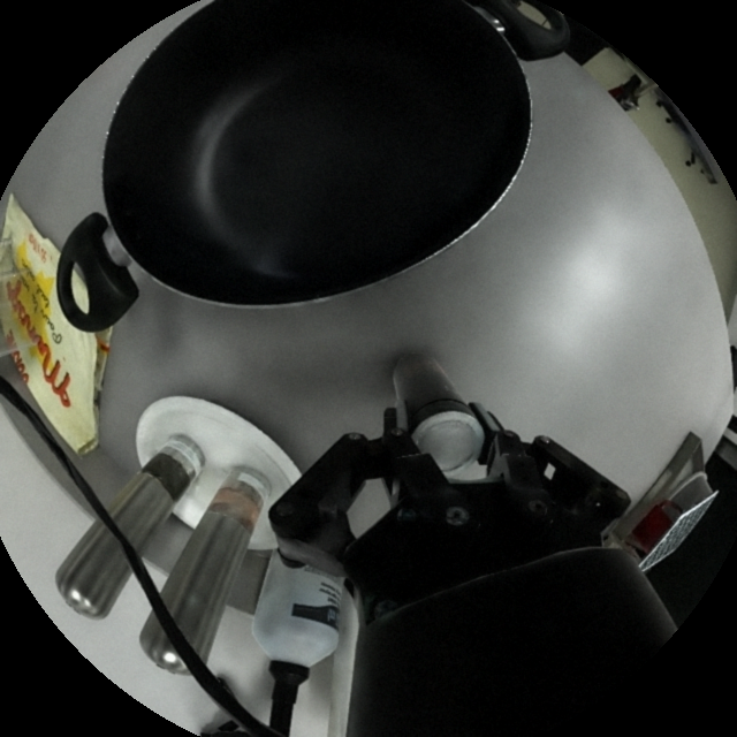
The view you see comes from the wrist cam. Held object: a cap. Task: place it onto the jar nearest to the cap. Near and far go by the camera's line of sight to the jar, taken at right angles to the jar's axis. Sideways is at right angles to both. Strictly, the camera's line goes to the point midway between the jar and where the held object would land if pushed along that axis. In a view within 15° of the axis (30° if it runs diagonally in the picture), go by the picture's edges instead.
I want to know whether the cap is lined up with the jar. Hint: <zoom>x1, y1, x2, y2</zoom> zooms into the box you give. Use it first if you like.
<zoom>360, 350, 490, 480</zoom>
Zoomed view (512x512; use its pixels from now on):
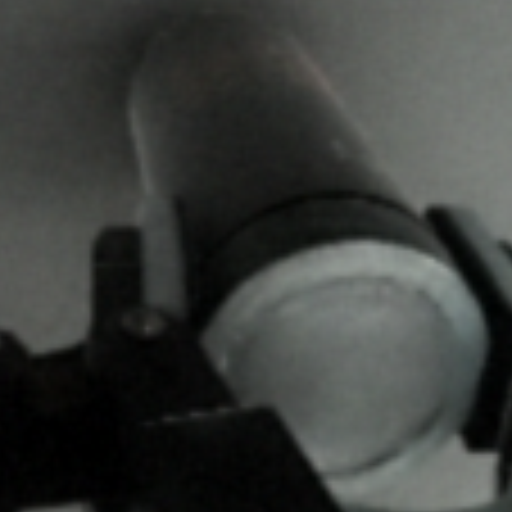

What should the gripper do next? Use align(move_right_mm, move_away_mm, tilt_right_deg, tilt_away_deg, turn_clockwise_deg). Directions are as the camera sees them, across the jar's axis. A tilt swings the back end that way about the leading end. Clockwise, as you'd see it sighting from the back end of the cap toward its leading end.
align(0.4, 0.2, 1, 1, 0)

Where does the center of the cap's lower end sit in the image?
(321,330)

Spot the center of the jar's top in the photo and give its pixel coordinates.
(319,320)

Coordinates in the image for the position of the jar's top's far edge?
(361,420)

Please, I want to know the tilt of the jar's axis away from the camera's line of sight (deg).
35

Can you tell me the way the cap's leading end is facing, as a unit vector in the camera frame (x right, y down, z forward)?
[0.03, -0.32, 0.95]

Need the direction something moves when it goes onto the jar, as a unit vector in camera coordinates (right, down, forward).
[0.00, -0.33, 0.95]

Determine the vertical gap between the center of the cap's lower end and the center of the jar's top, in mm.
2.9

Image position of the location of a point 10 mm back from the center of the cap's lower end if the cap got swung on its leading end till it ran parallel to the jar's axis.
(338,371)

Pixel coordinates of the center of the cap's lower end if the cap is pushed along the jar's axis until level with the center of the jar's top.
(316,319)
